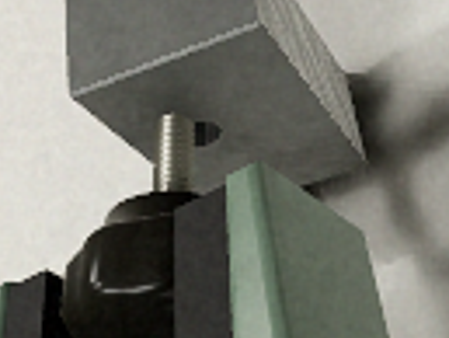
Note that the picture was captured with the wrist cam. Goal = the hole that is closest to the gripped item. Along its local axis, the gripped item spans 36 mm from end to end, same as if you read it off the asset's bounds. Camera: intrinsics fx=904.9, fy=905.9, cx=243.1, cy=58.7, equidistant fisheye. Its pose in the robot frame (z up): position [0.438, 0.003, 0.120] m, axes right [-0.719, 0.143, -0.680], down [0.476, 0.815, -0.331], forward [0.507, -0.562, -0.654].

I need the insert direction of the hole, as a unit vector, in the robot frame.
[0.00, -1.00, 0.00]
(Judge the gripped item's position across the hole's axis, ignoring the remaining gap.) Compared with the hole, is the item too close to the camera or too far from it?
Too close
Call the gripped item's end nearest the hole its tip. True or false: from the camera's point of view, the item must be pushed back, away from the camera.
True
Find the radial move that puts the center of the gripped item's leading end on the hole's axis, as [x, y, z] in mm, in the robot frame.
[1.9, 0.0, -6.5]
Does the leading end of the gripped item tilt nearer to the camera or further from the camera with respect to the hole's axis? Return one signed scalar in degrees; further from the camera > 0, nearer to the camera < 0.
8
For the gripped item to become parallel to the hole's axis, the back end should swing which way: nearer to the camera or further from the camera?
Further
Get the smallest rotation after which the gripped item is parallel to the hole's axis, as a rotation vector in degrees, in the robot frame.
[-10, 0, -1]
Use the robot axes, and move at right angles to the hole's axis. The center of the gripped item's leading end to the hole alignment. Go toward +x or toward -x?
+x
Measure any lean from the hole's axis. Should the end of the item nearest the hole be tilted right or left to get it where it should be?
left
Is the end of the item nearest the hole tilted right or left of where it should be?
right
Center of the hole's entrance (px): [196, 135]
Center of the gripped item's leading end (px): [174, 126]
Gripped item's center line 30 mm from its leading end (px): [170, 314]
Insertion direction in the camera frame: [-0.14, -0.81, 0.56]
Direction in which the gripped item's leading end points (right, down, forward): [-0.03, -0.73, 0.68]
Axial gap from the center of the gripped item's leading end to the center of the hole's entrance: 1.6 mm
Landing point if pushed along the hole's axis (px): [173, 116]
